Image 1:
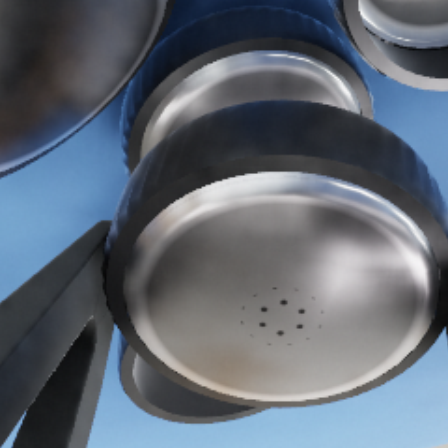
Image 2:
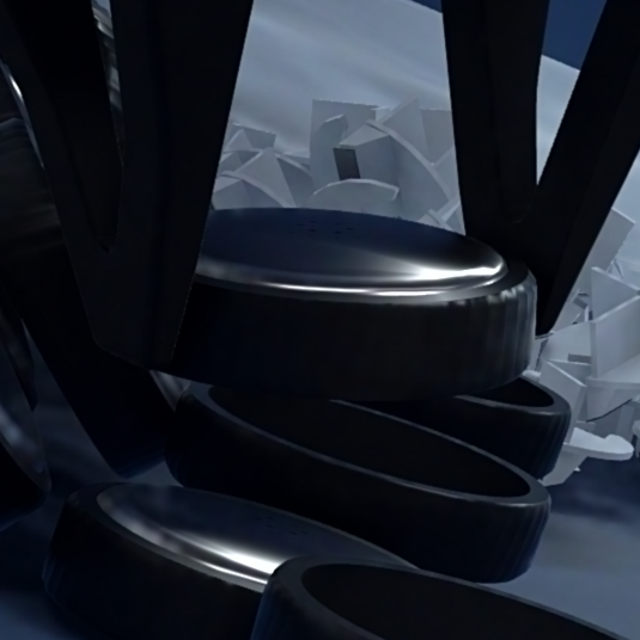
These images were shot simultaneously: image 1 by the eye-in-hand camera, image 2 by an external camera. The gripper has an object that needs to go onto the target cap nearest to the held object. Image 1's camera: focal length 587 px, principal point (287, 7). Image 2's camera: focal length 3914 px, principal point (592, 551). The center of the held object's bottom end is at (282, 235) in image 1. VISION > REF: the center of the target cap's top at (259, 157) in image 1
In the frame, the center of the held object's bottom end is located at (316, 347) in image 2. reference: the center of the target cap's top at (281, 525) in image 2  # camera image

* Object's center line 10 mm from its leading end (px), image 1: (282, 282)
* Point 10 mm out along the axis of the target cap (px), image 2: (303, 455)
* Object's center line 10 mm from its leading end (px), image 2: (322, 274)
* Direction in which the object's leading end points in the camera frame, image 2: [-0.09, 0.96, 0.28]
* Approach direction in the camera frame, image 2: [-0.31, 0.94, 0.17]
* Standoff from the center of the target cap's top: 24.1 mm
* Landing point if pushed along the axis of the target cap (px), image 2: (263, 516)
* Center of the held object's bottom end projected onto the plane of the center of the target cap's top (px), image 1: (255, 146)
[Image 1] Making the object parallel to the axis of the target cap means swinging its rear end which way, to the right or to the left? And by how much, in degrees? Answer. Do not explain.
12.6 degrees right
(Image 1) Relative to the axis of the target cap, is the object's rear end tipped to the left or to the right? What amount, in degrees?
12.6 degrees left
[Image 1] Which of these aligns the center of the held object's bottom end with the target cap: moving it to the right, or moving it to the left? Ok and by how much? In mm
0.2 mm right
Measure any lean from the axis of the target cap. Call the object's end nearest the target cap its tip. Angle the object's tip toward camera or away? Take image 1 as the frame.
toward
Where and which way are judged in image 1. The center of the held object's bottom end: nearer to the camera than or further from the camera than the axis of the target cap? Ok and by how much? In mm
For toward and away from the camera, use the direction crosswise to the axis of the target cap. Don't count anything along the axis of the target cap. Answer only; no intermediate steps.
3.2 mm nearer
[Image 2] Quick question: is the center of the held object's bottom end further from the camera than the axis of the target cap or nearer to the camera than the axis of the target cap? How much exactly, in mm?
2.0 mm further
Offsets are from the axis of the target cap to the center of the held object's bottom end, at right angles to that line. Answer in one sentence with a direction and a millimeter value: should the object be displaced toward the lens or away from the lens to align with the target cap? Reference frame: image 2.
It should be displaced 2.0 mm toward the lens.
